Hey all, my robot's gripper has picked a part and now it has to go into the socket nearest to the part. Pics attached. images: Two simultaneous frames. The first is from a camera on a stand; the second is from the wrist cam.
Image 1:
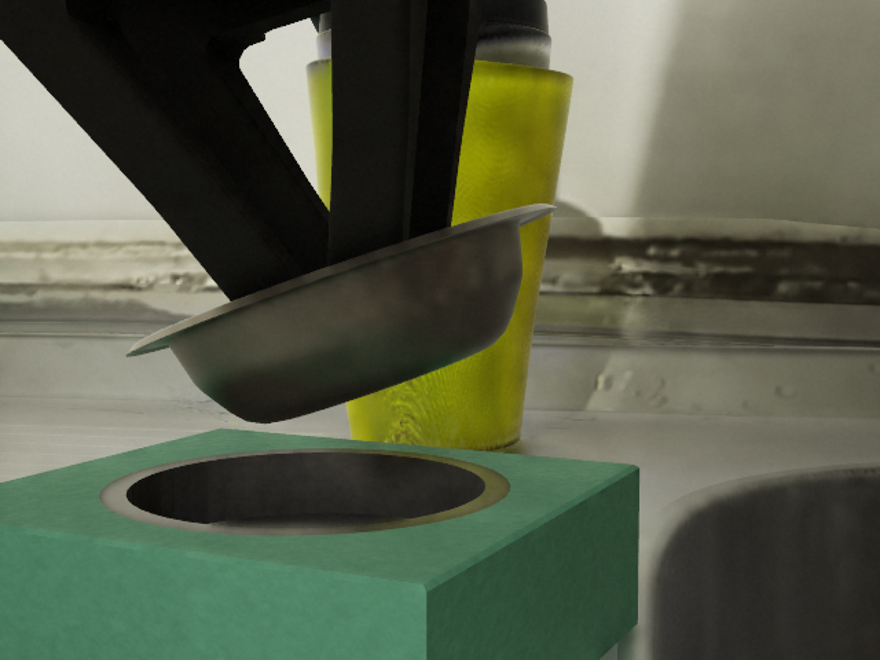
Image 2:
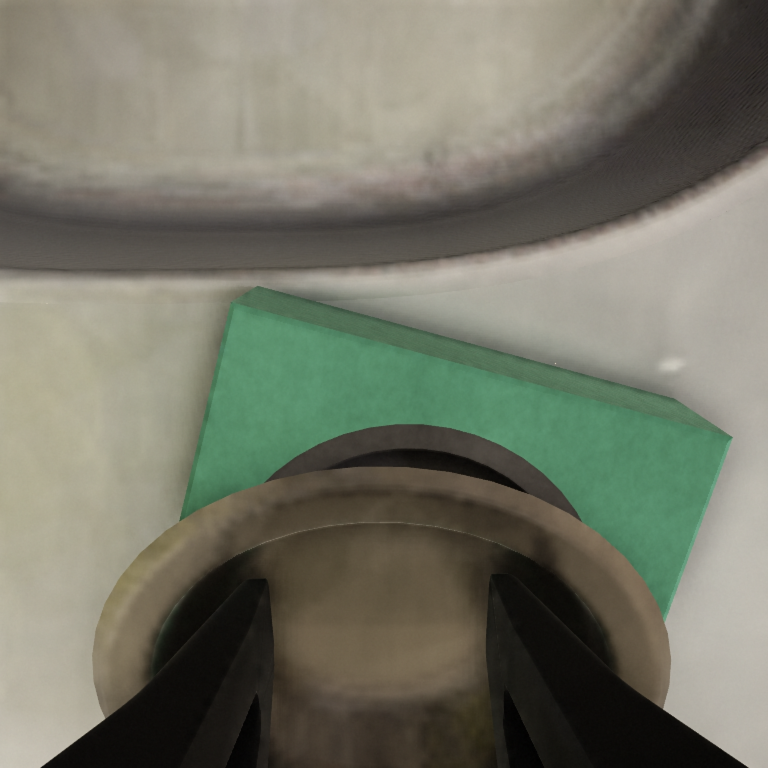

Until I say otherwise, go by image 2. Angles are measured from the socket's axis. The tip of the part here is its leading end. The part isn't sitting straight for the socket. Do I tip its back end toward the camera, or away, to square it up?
Toward
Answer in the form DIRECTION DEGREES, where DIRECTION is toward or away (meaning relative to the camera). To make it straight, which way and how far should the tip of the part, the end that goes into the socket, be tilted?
away 19.4
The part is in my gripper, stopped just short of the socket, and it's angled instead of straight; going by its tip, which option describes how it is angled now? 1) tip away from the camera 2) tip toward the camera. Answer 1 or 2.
2
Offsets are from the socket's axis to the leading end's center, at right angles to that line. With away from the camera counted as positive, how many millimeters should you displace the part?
10.6 mm
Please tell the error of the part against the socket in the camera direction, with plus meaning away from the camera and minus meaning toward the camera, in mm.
-10.6 mm
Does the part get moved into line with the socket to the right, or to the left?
right
